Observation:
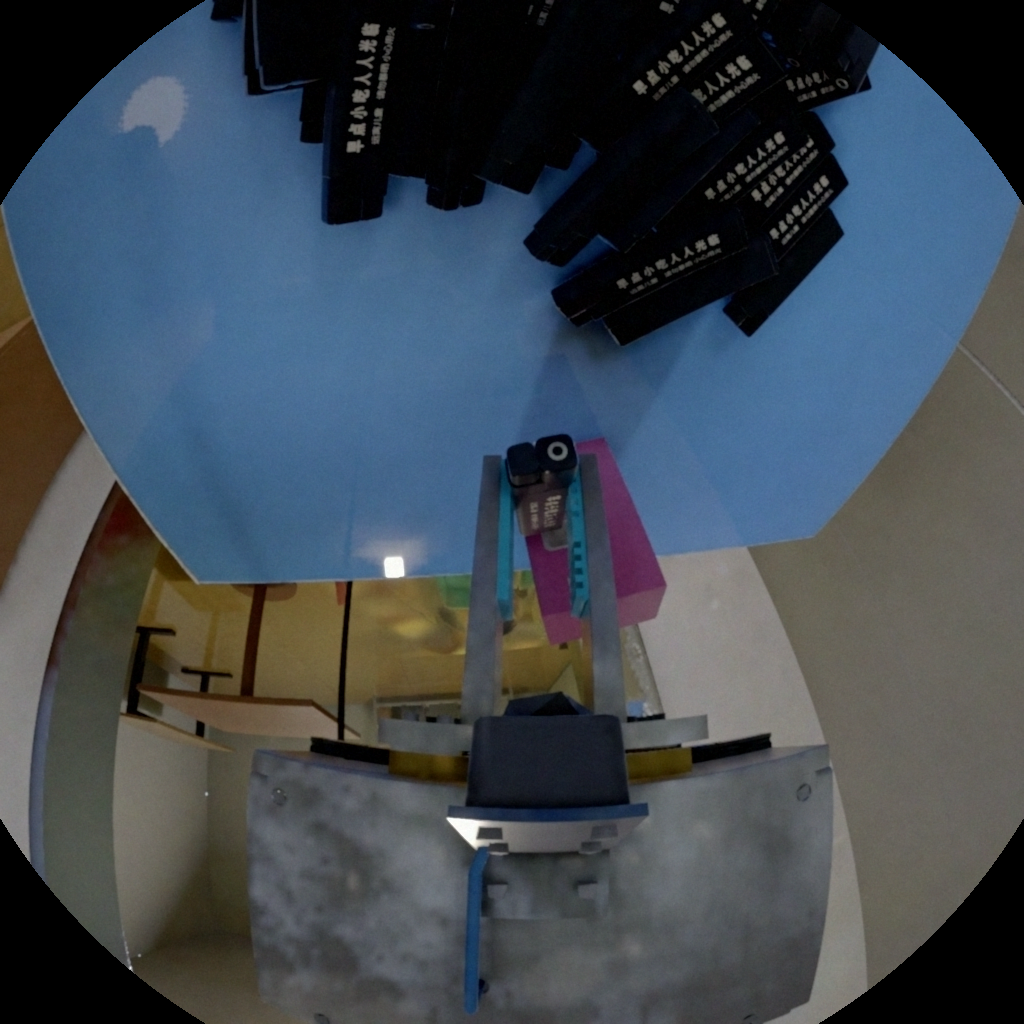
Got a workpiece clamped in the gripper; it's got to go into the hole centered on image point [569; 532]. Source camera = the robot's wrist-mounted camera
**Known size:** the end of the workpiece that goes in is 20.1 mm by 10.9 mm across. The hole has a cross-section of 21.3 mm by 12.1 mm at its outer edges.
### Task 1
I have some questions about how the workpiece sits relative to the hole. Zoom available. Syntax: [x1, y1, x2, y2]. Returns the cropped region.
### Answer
[430, 340, 650, 560]
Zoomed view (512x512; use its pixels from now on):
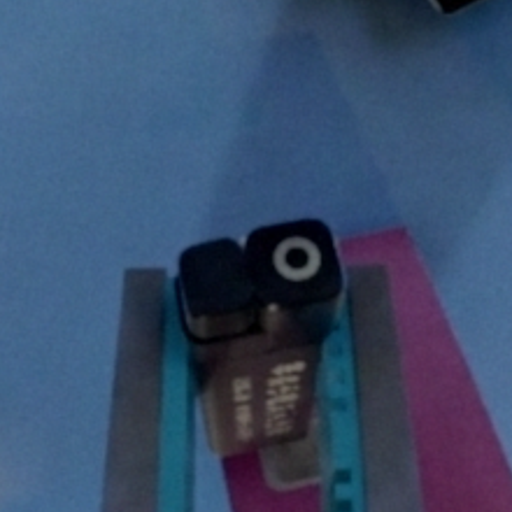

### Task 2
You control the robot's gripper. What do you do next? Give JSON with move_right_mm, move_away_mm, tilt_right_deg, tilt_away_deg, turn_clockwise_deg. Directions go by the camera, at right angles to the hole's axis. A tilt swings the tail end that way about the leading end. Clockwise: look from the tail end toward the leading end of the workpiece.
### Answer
{"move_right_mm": 12.4, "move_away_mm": -5.2, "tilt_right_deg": -4, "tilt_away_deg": 22, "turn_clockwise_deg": -1}

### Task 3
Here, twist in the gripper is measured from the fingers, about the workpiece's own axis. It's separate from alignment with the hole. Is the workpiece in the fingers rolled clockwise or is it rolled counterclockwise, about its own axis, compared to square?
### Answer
Counterclockwise
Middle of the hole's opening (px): (324,447)
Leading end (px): (256,423)
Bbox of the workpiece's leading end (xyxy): [200, 386, 312, 460]
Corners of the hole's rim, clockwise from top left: (265,435), (369,411), (385,460), (278,486)
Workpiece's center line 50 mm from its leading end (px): (256,342)
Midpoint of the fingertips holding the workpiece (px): (256,317)
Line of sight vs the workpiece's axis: 13 deg
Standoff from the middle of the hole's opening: 4.8 mm
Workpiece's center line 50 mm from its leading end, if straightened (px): (215,237)
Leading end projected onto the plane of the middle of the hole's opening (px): (259,436)
